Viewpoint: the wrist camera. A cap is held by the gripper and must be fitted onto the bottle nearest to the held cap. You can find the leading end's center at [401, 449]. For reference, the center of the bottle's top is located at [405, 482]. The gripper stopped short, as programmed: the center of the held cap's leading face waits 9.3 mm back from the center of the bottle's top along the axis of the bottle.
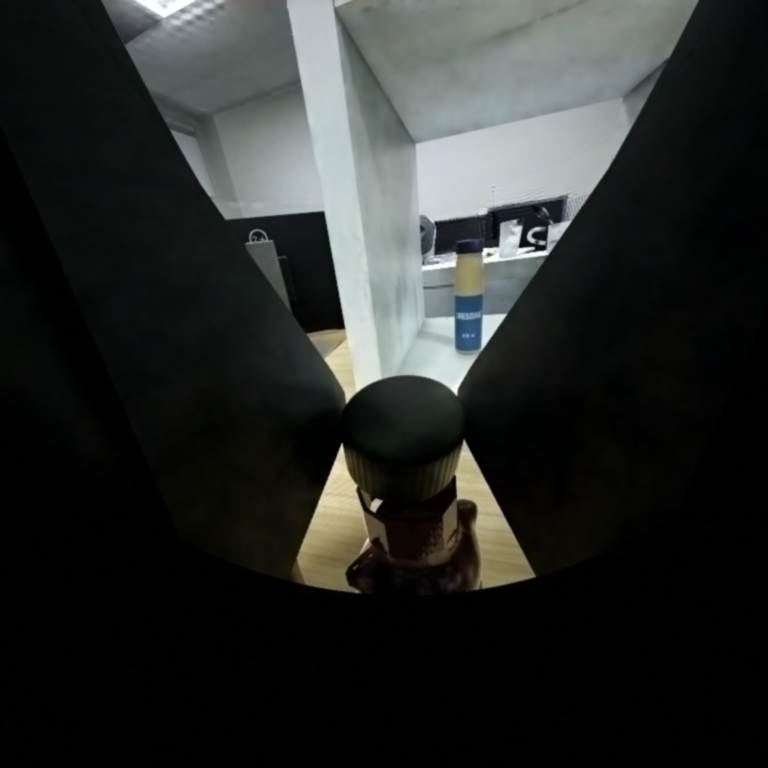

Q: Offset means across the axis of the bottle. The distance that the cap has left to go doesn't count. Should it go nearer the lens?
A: Yes
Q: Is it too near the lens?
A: No
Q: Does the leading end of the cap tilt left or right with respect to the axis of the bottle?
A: left
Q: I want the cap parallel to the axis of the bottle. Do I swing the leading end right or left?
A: right
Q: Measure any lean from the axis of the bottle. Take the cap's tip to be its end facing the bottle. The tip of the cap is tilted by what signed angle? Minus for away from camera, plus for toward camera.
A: -16°
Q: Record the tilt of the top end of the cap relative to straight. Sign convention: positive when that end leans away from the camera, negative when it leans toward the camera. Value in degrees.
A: -16°
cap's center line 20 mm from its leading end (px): [401, 410]
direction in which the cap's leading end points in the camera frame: [0.05, 0.74, 0.67]
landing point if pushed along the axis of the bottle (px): [404, 470]
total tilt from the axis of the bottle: 16°
